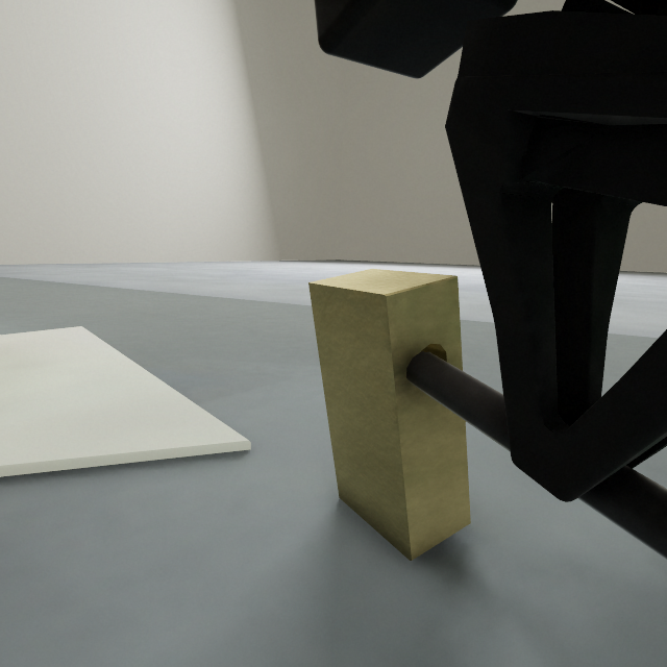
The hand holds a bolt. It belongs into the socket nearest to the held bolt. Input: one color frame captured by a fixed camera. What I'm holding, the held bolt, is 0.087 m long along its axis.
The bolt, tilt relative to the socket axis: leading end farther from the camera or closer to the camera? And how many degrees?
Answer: closer, 5°
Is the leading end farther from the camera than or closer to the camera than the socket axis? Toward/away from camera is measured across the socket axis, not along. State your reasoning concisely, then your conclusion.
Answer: Leading end at (420, 367), socket at (432, 363)
Gap along the axis ≈ 1.4 mm
Pushed straight in, it lands at (417, 366)
Its miss has a component of 13.1 px closer to the camera
Scale that way ≈ 2.33 px/mm
Offset = 13.1 / 2.33 = 5.6 mm
Answer: closer
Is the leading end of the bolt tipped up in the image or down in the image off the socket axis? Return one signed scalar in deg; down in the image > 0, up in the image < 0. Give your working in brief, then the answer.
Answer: Leading end at (420, 367)
50 mm back along its center line: (572, 463)
If it were straight, that would be at (580, 422)
The difference has a component of 42.3 px down in the image
At about 4.65 px/mm, that's 42.3 / 4.65 = 9.1 mm
Its back end leans asin(9.1 / 50) = 10° that way, so its leading end points up in the image
Answer: -10
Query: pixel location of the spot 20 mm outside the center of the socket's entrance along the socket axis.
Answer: (482, 379)
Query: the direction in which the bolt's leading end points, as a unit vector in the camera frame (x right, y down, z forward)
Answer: [-0.52, -0.36, 0.78]
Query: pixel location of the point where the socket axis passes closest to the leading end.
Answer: (435, 364)
